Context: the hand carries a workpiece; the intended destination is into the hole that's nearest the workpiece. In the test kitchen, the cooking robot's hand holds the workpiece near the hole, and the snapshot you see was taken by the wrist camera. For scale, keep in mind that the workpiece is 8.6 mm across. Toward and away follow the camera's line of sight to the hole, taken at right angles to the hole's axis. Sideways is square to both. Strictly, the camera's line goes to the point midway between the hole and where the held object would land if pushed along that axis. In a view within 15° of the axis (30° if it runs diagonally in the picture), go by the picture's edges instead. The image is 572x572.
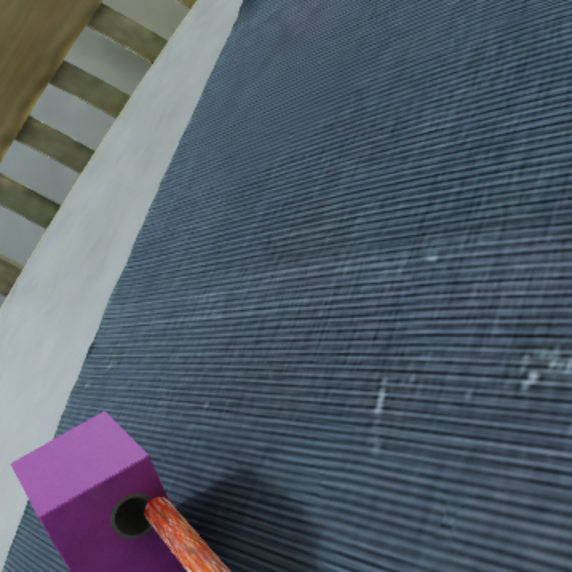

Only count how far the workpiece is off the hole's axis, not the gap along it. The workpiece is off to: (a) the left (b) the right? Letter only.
b
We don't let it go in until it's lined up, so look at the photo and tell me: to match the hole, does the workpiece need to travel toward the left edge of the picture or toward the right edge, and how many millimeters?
Toward the left edge, 6.6 mm
